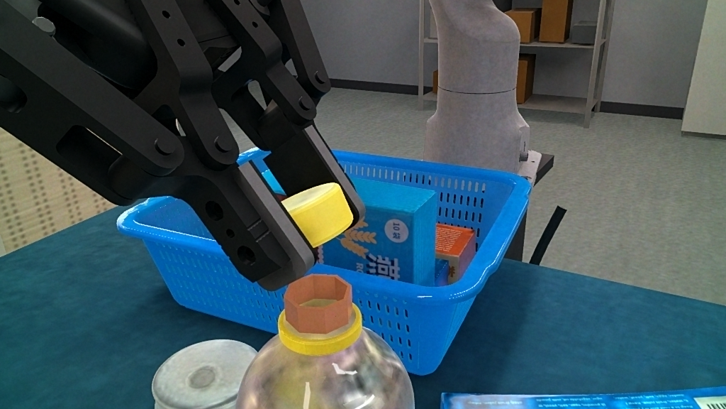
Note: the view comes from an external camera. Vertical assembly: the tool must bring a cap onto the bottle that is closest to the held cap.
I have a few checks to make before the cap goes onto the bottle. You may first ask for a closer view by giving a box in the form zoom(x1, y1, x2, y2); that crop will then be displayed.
zoom(240, 160, 430, 350)
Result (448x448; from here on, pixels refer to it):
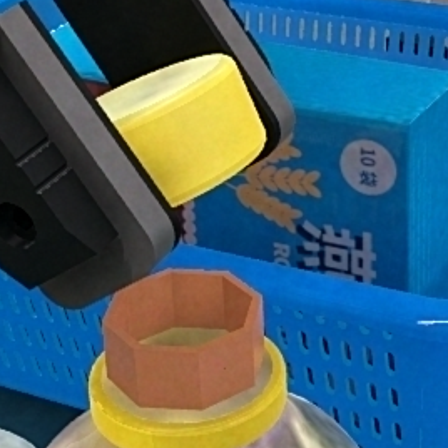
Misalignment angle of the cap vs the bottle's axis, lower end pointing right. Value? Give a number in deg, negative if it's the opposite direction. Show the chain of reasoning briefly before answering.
Lower end at x=174, y=182
10 mm back along its center line: x=145, y=118
If it were straight, that would be at x=169, y=117
The difference has a component of 24.6 px left
At about 7.21 px/mm, that's 24.6 / 7.21 = 3.4 mm
Its upper end leans asin(3.4 / 10) = 20° that way, so its lower end points right
So: +20
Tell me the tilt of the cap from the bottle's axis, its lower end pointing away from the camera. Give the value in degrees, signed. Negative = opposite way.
-13
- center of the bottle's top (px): x=183, y=308
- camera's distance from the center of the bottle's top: 19.9 cm
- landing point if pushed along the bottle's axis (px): x=183, y=310
